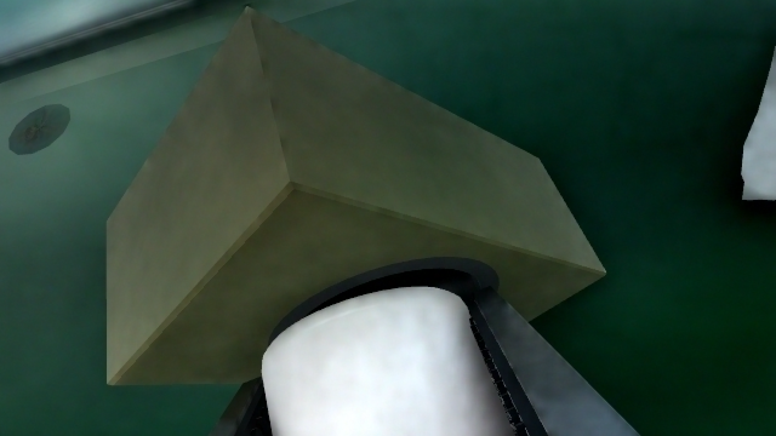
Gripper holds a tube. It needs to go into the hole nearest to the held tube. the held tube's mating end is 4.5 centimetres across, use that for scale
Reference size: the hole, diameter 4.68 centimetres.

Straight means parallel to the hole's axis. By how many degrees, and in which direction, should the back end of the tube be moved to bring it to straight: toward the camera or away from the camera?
3°, toward the camera
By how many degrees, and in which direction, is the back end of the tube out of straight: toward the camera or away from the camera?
3°, away from the camera
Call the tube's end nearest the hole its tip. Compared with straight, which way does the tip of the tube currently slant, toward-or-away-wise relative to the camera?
Toward the camera
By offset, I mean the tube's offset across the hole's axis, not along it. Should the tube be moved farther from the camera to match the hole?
Yes
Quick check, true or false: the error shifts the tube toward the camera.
True
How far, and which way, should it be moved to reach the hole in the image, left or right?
5.5 mm right
